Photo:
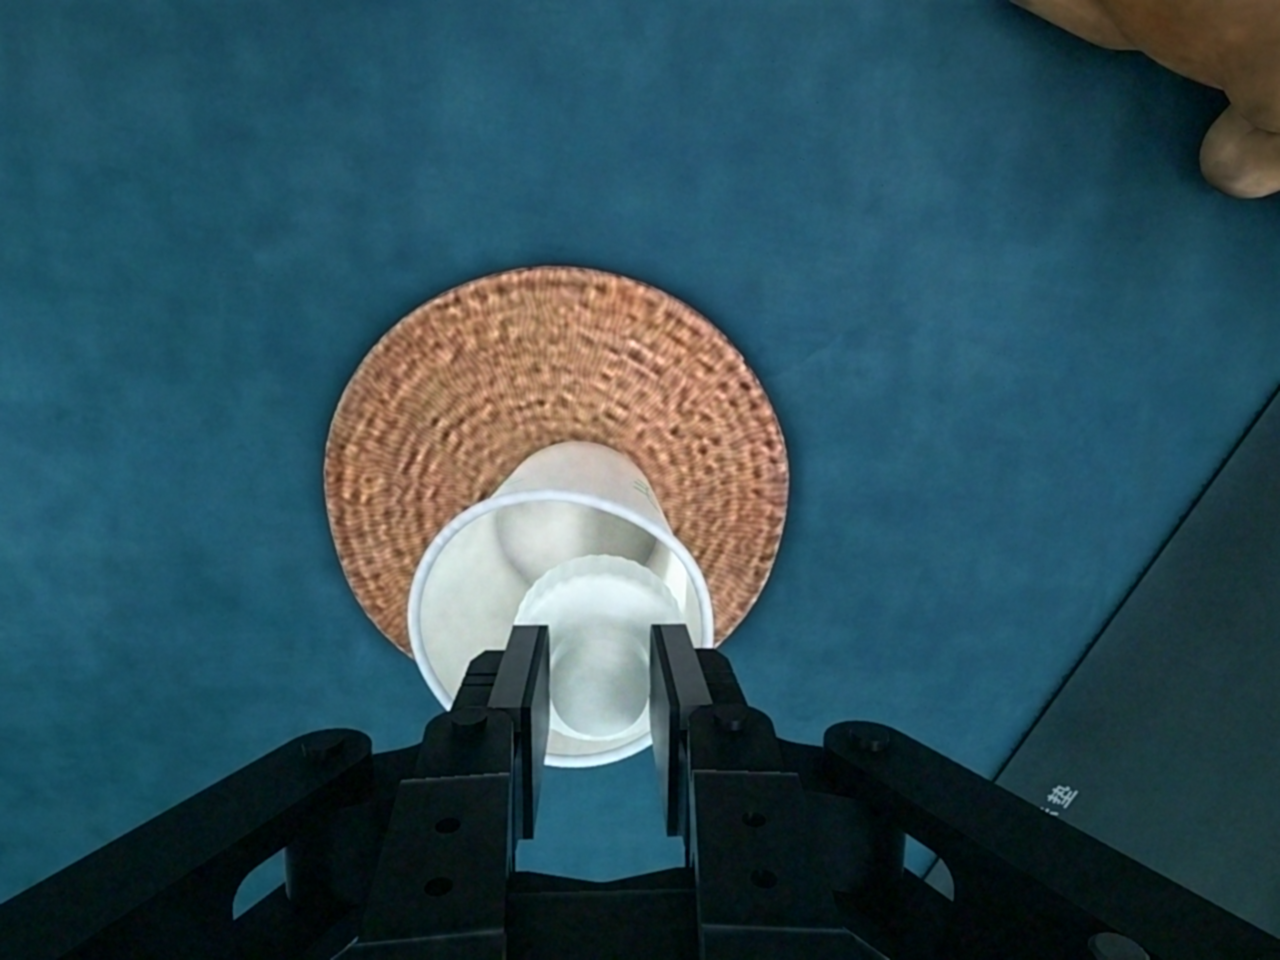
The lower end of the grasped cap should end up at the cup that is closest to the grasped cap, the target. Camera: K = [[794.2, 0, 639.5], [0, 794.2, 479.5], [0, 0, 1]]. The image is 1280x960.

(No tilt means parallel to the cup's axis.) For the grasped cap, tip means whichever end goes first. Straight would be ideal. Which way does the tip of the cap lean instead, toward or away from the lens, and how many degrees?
Away from the lens, 7°

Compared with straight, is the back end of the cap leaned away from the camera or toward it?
Toward the camera

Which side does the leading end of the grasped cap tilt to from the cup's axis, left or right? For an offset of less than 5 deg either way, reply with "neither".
neither

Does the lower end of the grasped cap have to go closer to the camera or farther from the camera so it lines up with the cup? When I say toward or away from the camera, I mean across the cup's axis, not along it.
Farther

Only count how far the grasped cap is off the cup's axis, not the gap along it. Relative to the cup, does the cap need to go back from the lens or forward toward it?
Back from the lens, 5.3 mm.
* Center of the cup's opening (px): x=560, y=637
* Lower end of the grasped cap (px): x=599, y=636
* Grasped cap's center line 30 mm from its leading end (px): x=600, y=696
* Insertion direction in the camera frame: [-0.04, -0.29, 0.96]
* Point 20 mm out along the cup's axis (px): x=554, y=682
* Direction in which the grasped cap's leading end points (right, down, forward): [-0.05, -0.18, 0.98]
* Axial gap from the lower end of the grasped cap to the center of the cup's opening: 8.5 mm
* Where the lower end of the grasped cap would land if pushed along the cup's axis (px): x=600, y=619
